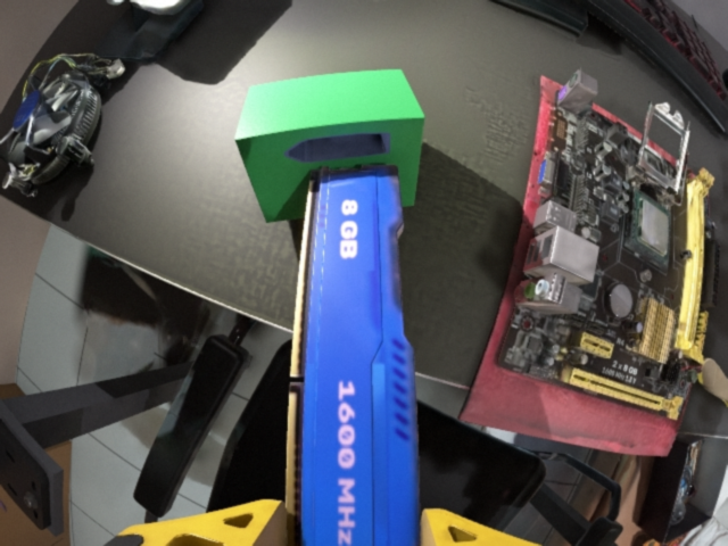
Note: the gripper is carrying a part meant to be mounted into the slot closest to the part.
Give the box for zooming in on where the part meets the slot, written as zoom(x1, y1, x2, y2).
zoom(80, 40, 530, 490)
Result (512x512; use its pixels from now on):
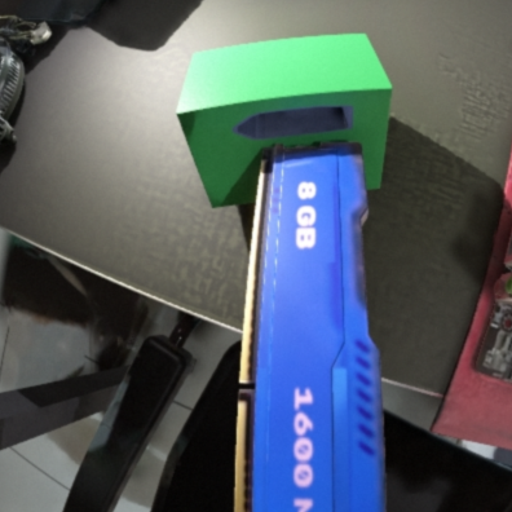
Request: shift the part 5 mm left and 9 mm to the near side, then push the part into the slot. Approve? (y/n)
No. Tilt the part's tail end 7° right, pivoting on its leading end. Then make that move, and push it straight in.
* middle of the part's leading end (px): (311, 146)
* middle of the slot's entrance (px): (292, 122)
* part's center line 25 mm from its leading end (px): (310, 203)
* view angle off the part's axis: 43°
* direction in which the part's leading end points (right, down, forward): [-0.01, -0.87, 0.49]
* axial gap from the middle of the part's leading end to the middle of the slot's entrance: 4 mm
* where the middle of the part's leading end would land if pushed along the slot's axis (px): (310, 139)
